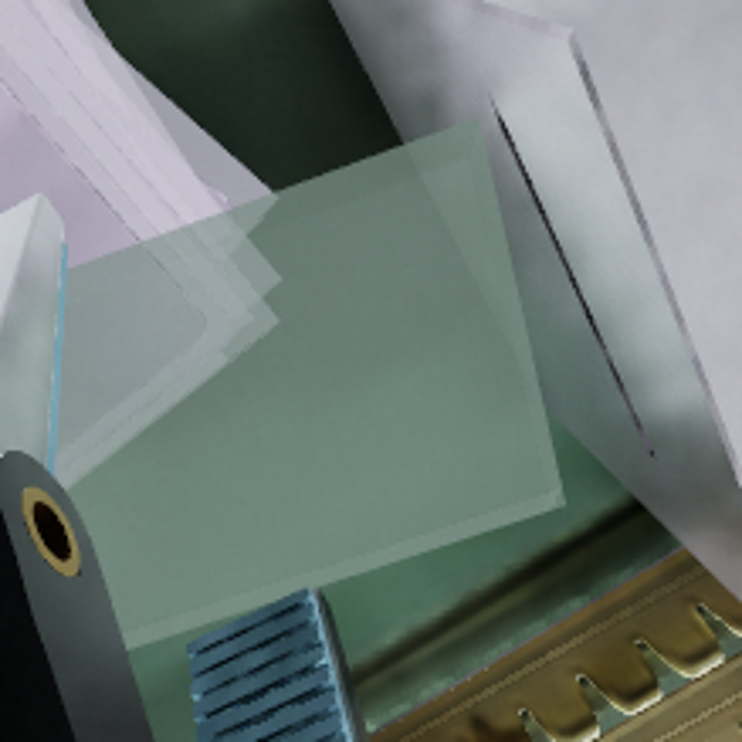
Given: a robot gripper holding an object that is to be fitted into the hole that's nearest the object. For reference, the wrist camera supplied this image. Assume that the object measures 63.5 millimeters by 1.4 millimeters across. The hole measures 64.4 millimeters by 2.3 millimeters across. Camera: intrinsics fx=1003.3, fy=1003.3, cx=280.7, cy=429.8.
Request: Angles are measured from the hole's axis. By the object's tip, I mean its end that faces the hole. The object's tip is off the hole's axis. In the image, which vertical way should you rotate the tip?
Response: Up

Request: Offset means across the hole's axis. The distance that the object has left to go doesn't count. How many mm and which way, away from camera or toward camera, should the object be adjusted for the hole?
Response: 5 mm toward the camera.
